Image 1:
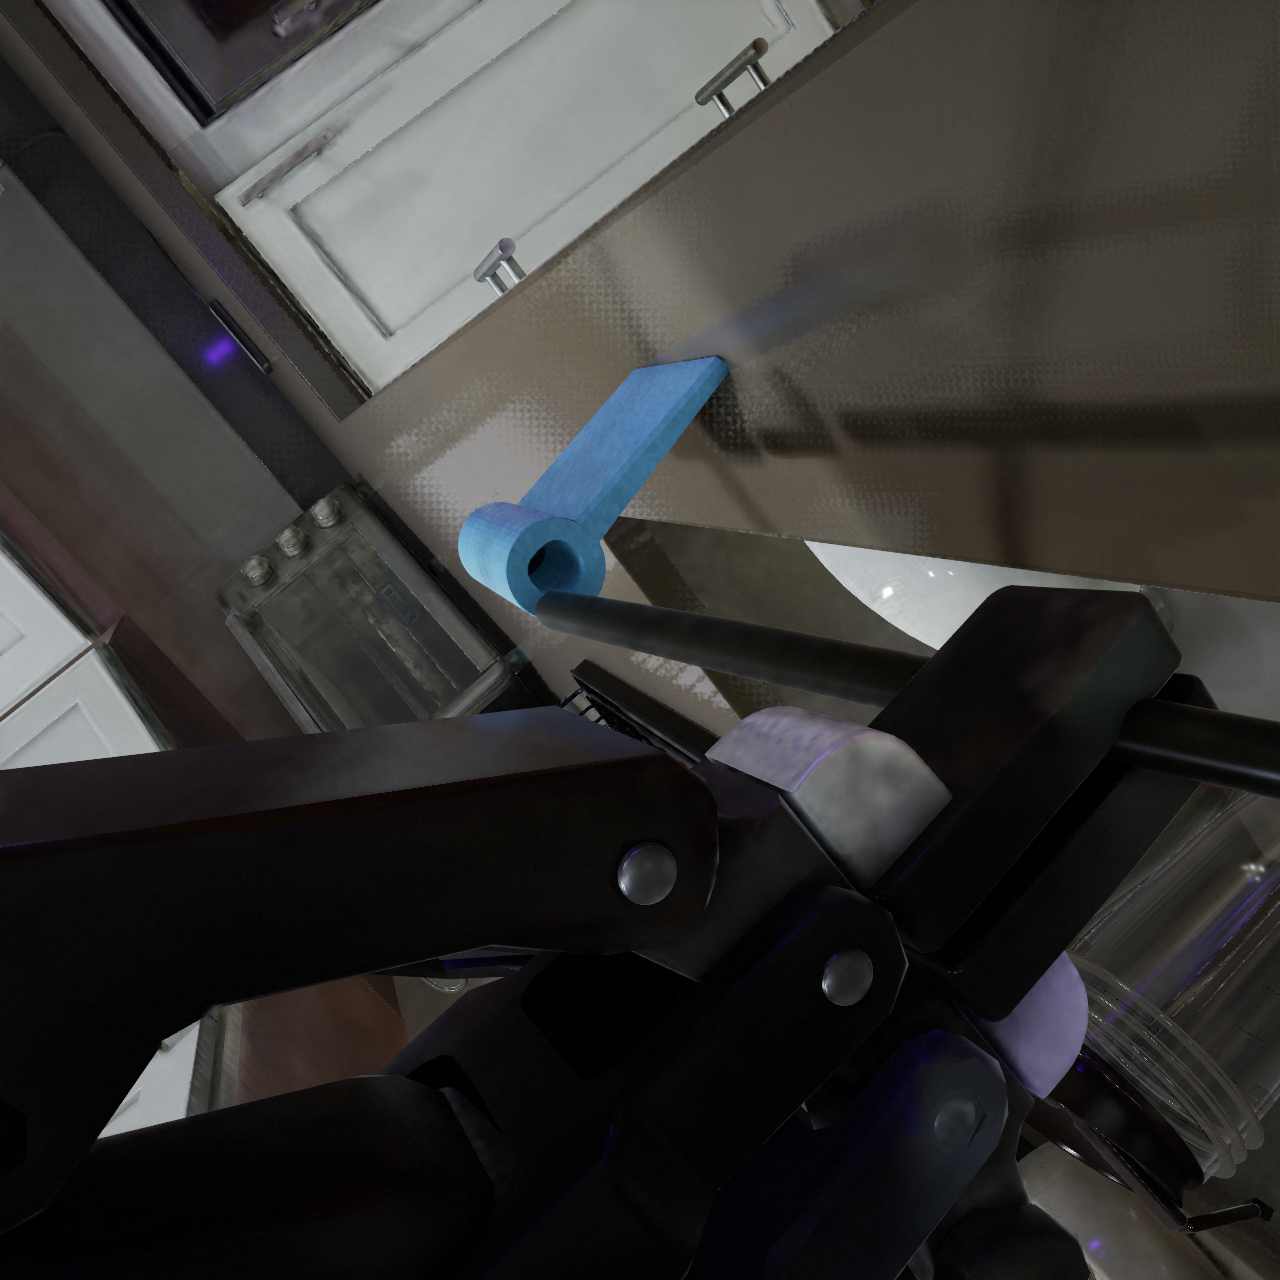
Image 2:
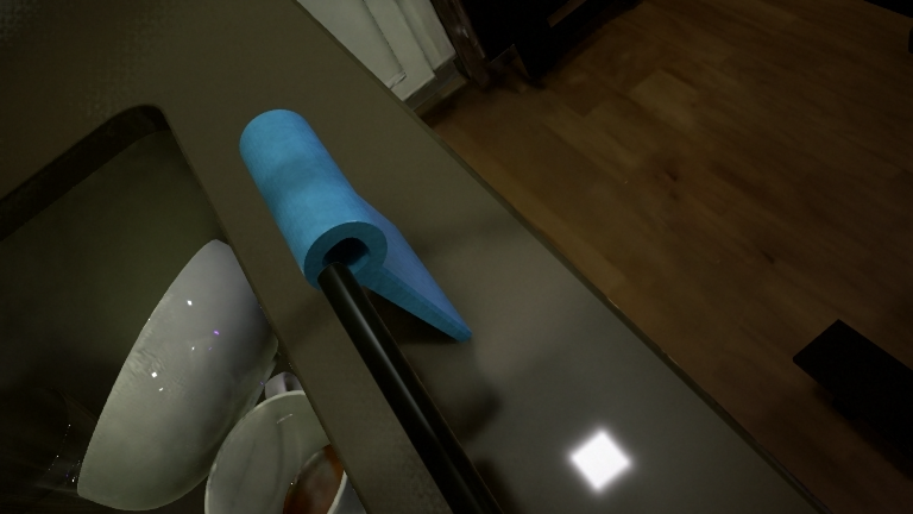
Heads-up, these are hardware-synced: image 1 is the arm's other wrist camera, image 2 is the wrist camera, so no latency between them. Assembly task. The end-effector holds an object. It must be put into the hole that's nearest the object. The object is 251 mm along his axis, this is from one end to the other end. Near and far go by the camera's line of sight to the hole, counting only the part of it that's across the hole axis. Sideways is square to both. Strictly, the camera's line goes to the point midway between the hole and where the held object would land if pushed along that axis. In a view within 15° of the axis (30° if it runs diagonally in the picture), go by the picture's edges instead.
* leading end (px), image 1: [551, 609]
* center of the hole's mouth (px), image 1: [556, 569]
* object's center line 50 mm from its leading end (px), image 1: [642, 628]
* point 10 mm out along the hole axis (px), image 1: [568, 574]
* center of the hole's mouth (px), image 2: [346, 258]
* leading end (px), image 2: [331, 272]
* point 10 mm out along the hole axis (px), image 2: [361, 282]
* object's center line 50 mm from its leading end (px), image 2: [431, 436]
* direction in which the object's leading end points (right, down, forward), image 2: [-0.50, -0.64, 0.59]
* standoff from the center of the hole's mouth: 0.0087 m
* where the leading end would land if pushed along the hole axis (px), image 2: [319, 251]
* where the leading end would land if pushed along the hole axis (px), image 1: [542, 603]
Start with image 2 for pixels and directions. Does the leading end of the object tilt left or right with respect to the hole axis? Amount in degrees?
left, 1°
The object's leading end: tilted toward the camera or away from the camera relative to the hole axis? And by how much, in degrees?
toward, 6°
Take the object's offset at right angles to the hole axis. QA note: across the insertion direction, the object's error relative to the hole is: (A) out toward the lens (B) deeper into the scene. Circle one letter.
A
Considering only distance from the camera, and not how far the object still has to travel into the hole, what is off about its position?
It is too close to the camera
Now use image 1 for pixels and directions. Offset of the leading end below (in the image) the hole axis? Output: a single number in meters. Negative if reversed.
+0.0082
